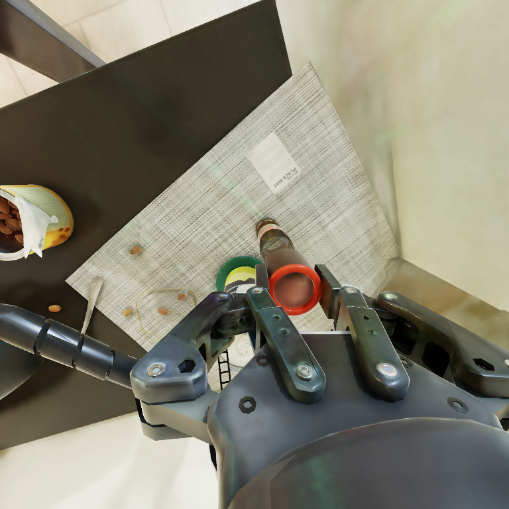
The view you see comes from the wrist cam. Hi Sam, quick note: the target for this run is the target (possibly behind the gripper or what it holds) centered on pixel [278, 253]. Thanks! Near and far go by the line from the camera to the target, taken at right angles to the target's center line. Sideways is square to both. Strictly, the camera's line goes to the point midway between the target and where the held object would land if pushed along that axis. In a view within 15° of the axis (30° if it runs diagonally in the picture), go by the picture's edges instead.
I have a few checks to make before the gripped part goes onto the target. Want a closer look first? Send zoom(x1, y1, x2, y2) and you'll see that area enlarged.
zoom(240, 210, 340, 310)
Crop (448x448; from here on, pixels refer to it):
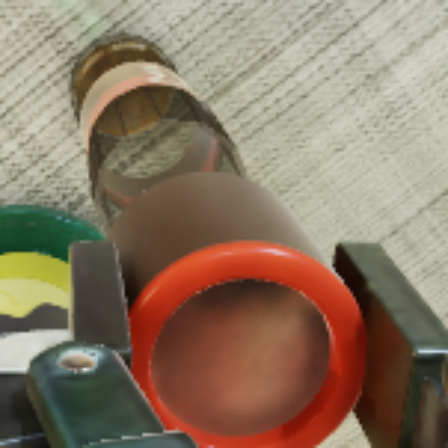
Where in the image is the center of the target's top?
(171, 195)
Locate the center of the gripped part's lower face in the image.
(203, 273)
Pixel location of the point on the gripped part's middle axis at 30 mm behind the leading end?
(230, 348)
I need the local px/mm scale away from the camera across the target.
4.5
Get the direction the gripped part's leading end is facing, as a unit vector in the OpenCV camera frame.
[-0.01, -0.32, 0.95]
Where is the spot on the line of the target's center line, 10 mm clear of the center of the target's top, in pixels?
(177, 210)
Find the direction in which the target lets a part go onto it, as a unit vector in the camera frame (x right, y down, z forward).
[-0.03, -0.32, 0.95]
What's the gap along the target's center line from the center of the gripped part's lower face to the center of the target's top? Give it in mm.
33 mm
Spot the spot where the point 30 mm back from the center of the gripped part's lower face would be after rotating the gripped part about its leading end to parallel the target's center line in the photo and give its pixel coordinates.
(232, 348)
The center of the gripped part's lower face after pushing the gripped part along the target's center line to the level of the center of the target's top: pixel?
(179, 213)
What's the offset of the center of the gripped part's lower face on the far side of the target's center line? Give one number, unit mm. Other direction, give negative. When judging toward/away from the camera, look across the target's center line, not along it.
4
